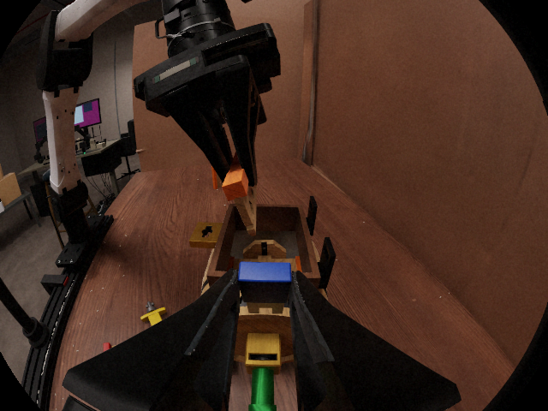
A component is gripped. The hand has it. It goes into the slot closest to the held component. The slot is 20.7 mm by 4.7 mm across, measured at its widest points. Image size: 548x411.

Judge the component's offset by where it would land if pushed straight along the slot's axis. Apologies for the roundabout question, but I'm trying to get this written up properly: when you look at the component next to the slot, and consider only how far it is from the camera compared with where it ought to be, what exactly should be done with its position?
Move it closer to the camera
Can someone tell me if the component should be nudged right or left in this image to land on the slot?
It should be nudged left.
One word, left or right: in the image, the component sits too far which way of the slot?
right
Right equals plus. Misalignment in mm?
2 mm
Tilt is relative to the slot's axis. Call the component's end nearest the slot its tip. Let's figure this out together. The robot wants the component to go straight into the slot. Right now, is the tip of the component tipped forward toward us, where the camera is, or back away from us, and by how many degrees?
Back away from us, 13 degrees.
